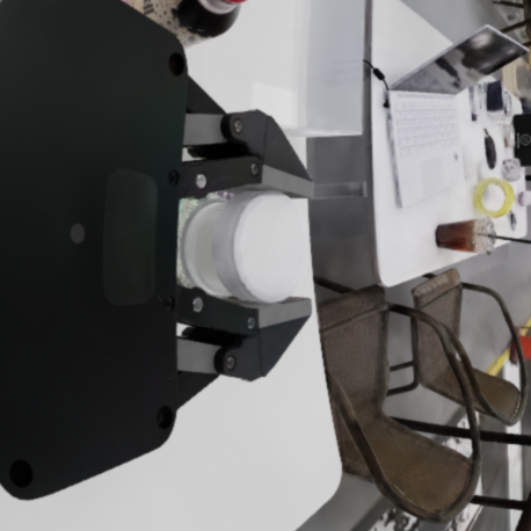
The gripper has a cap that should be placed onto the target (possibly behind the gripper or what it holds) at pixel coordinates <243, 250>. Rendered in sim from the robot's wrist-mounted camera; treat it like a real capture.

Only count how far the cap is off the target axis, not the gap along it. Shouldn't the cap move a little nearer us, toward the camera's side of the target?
No
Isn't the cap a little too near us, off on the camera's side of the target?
Yes
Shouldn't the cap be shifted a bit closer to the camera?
No
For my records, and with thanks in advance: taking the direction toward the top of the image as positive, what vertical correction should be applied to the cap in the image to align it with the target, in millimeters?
-1.6 mm
